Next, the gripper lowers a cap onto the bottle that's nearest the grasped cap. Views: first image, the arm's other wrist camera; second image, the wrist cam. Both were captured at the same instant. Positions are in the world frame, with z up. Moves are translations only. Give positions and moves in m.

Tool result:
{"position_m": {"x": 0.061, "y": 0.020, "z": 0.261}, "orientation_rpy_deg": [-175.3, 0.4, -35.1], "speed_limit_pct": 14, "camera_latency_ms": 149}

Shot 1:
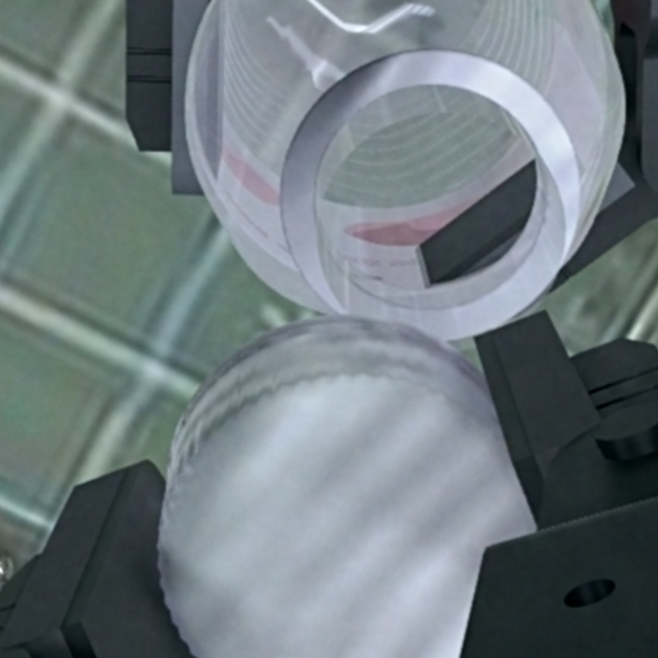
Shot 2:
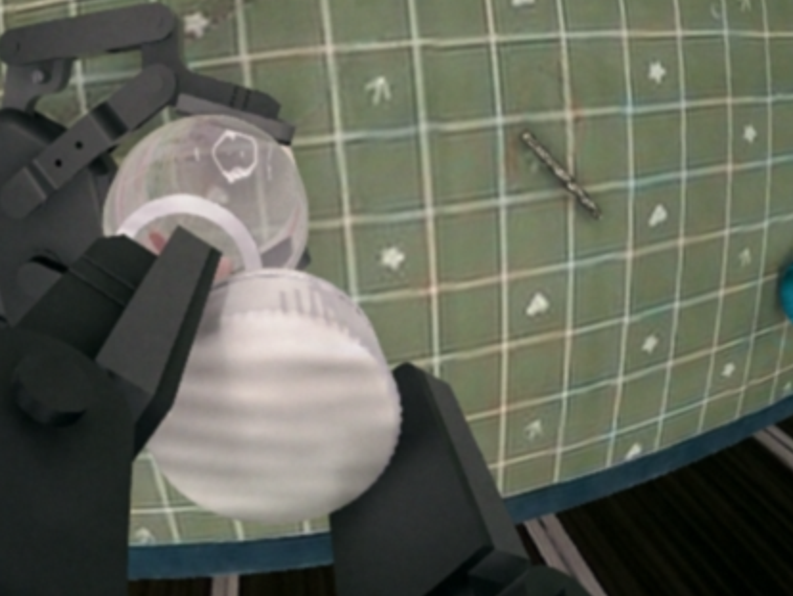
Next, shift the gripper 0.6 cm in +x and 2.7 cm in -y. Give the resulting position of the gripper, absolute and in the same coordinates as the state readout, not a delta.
{"x": 0.067, "y": -0.007, "z": 0.261}
